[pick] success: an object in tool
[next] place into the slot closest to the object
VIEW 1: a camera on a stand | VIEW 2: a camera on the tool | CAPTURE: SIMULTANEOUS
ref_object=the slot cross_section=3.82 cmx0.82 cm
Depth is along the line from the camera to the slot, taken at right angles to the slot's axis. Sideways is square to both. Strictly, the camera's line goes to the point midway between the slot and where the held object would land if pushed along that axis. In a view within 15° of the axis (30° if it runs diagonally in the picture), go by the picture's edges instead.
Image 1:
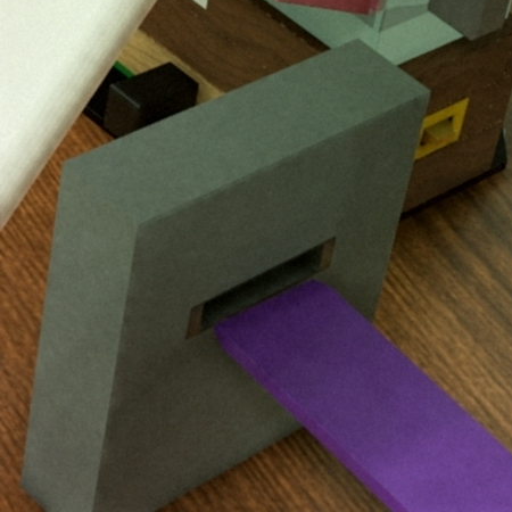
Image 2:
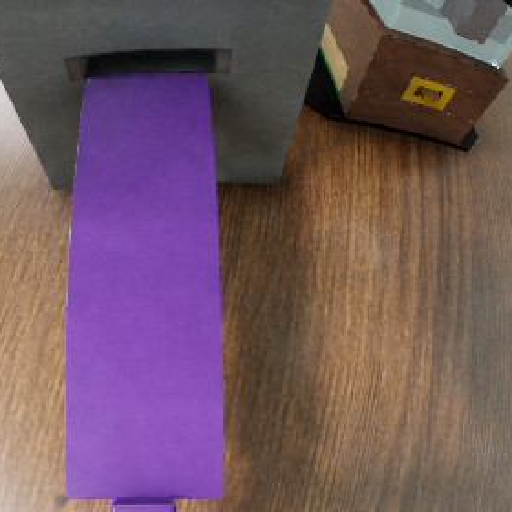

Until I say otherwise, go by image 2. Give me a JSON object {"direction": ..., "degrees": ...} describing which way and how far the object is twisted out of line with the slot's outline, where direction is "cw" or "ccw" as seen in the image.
{"direction": "cw", "degrees": 3}
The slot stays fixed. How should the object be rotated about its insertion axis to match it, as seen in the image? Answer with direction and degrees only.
counterclockwise 3 degrees
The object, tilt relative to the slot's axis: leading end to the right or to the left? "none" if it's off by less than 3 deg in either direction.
none
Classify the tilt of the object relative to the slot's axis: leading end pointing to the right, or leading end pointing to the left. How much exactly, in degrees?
0 deg
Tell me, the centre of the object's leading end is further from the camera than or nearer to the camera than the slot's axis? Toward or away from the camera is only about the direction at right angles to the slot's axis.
further
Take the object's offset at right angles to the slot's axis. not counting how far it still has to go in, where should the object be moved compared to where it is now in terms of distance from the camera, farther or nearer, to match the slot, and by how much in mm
nearer, 4 mm
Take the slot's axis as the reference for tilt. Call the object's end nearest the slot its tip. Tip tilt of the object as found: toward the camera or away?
As found, the tip is tilted 5° toward the camera.
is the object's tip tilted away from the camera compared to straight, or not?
no
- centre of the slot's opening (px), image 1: x=262, y=286
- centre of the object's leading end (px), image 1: x=263, y=303
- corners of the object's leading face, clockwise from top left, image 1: x=213, y=323, x=314, y=276, x=311, y=284, x=211, y=331
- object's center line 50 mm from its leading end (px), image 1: x=412, y=443
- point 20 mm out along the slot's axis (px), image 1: x=322, y=335
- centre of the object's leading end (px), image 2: x=147, y=74
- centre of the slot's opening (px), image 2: x=148, y=62
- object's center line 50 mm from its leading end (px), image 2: x=144, y=214
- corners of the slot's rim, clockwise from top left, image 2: x=77, y=58, x=217, y=50, x=216, y=71, x=83, y=78
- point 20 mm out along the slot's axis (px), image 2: x=146, y=103
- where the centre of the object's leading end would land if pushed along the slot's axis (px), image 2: x=147, y=71
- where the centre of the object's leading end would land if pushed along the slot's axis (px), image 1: x=258, y=299
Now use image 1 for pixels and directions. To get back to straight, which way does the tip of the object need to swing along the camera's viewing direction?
Away from the camera
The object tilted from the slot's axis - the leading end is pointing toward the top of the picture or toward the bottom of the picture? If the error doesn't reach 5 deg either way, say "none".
none
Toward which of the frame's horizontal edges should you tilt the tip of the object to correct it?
Toward the bottom edge
